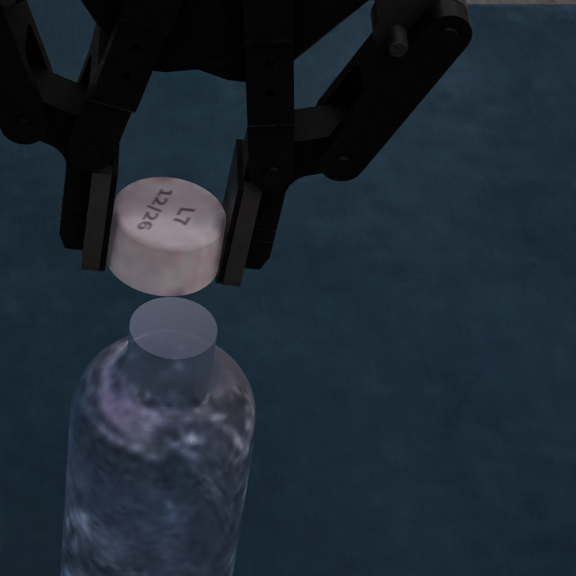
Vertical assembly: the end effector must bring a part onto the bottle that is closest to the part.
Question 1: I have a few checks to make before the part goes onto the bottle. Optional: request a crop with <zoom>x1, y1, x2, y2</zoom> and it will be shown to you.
<zoom>0, 210, 240, 450</zoom>
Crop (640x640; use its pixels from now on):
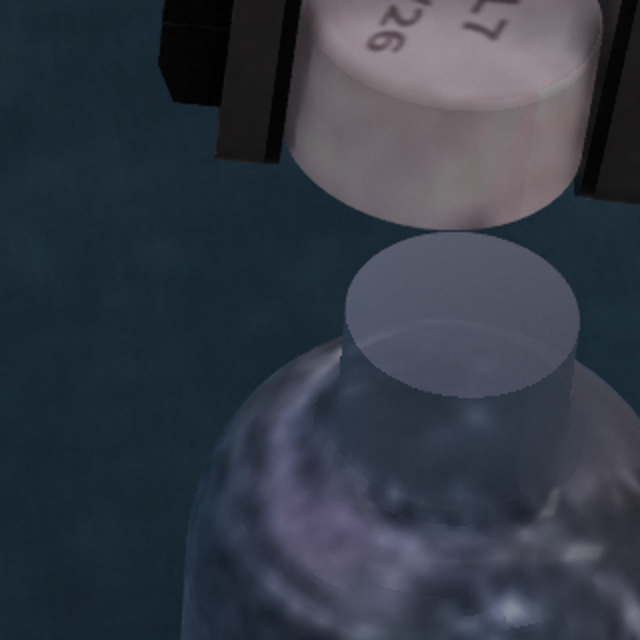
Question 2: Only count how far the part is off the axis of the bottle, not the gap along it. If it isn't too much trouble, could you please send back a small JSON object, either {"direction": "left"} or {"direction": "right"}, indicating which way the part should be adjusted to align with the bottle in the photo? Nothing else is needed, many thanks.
{"direction": "right"}
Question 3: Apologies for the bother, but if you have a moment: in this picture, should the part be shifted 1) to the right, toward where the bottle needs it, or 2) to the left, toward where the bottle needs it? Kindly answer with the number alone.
1
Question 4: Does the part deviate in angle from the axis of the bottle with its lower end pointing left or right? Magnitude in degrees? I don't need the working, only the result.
3.1 degrees left
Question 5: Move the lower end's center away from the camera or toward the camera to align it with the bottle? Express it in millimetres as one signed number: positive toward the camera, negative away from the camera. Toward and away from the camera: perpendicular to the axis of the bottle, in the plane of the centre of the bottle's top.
-5
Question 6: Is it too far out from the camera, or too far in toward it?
Too far in toward the camera, 5 mm.
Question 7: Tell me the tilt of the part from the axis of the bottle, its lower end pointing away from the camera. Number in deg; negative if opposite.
-2.5
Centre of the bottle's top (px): [462, 312]
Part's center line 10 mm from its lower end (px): [443, 57]
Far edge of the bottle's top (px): [469, 231]
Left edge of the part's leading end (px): [280, 109]
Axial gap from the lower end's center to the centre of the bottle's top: 31 mm
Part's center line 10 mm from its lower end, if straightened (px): [438, 60]
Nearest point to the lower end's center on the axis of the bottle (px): [483, 103]
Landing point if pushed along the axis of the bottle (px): [412, 340]
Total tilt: 4.0 degrees
